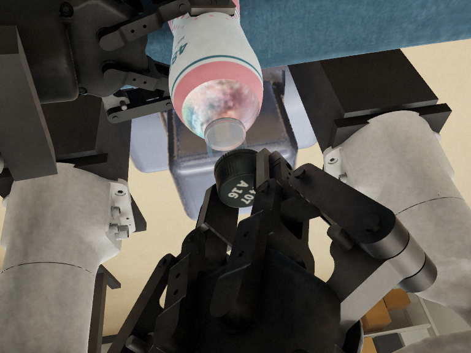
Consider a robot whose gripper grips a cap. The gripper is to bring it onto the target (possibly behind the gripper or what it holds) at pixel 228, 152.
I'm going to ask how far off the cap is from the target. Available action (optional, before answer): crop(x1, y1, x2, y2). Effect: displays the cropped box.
crop(160, 110, 280, 230)
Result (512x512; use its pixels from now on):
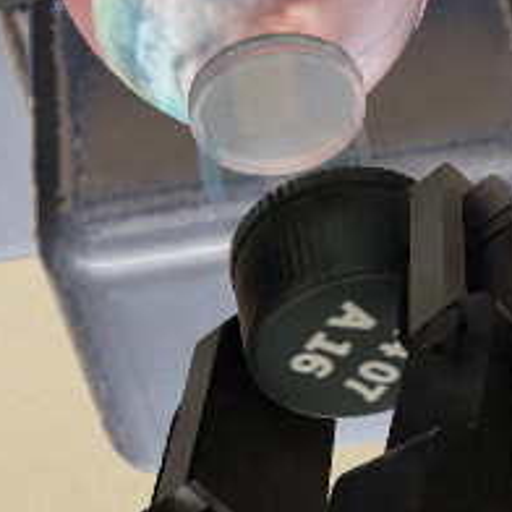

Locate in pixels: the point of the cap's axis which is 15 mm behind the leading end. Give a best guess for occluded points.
(358, 329)

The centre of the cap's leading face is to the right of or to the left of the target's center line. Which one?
Right

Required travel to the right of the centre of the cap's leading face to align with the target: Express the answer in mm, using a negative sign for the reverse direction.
-5.2

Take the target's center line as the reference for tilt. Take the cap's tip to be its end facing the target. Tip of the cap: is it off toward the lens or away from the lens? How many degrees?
Away from the lens, 6°

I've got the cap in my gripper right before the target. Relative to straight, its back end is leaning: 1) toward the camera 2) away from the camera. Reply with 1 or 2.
1

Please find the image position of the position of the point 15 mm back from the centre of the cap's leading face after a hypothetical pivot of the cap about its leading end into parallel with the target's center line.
(357, 337)

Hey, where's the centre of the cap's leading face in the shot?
(340, 249)

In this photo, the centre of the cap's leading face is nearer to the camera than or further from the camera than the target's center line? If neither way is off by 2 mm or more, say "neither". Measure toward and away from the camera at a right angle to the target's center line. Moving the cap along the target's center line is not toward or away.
neither

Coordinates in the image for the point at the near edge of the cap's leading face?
(326, 167)

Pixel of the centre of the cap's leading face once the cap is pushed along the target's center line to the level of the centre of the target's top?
(326, 175)

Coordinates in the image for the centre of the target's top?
(290, 183)

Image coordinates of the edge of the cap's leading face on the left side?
(229, 271)
